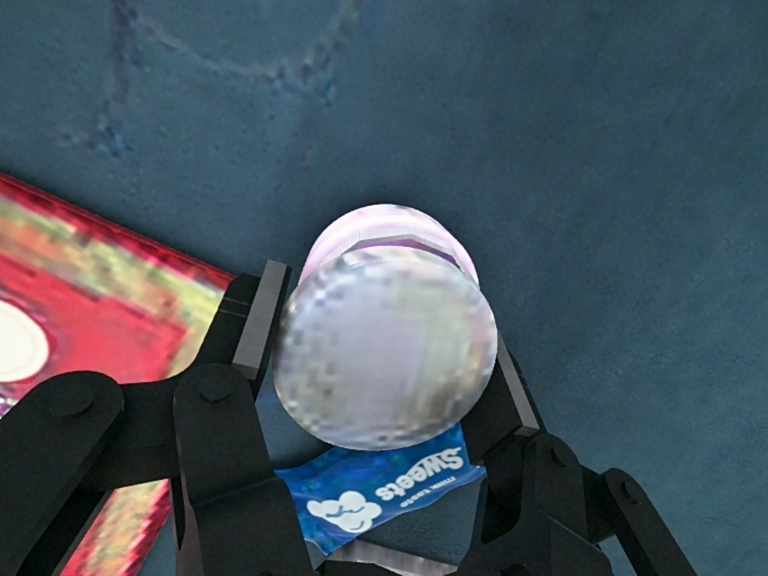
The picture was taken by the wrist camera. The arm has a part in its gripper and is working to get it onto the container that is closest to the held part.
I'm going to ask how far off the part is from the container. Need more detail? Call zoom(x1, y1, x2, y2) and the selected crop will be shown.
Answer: zoom(200, 70, 610, 480)
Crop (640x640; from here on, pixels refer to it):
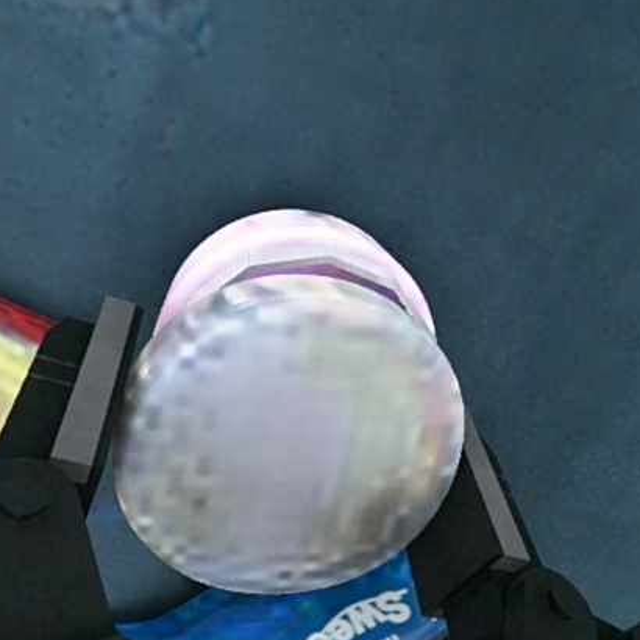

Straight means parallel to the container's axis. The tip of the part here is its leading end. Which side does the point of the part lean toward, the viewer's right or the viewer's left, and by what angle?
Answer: The viewer's left, 4°

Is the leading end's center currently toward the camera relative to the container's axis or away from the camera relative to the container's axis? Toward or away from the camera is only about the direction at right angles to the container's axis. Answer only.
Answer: away
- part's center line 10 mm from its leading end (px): (296, 465)
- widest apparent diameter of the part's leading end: 333 px
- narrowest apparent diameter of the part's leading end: 282 px
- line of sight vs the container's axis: 31 degrees
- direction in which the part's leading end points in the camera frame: [-0.15, -0.40, 0.90]
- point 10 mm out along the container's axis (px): (310, 418)
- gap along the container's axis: 0.0094 m
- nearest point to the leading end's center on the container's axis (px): (310, 416)
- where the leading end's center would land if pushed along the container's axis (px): (283, 405)
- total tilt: 4 degrees
